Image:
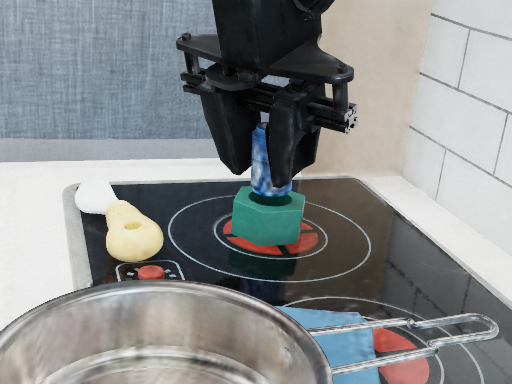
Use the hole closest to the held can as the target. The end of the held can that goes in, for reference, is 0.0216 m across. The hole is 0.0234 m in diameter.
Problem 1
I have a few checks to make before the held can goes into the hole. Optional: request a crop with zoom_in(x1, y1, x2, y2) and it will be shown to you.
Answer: zoom_in(210, 150, 310, 250)
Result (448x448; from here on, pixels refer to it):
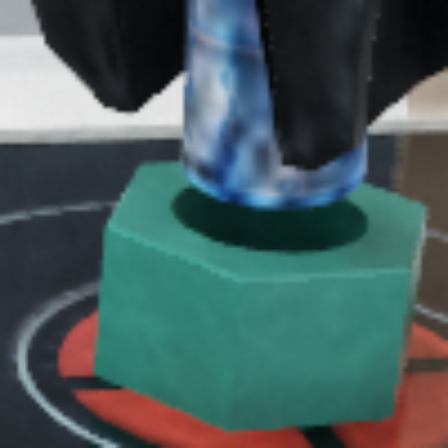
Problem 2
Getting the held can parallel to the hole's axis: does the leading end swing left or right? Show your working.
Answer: Leading end at (272, 174)
10 mm back along its center line: (277, 95)
If it were straight, that would be at (281, 94)
The difference has a component of 4.2 px left
At about 8.61 px/mm, that's 4.2 / 8.61 = 0.5 mm
Its tail end leans asin(0.5 / 10) = 3° that way, so its leading end points right
Final answer: left
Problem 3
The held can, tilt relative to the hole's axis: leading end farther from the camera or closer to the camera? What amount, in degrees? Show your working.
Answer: If it were straight, the held can would be seen about 69° from end-on
It's seen about 67° from end-on
Its tail end leans 69 - 67 = 2° closer to the camera, so its leading end points farther from the camera
Final answer: 2° farther
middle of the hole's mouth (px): (270, 214)
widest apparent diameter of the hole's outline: 197 px
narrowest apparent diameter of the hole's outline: 73 px
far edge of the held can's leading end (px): (276, 140)
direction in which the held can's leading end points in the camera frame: [-0.04, 0.92, 0.39]
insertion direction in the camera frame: [-0.09, 0.93, 0.36]
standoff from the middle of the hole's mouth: 5.0 mm
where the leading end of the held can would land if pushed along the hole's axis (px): (268, 214)
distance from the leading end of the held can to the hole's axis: 0.2 mm
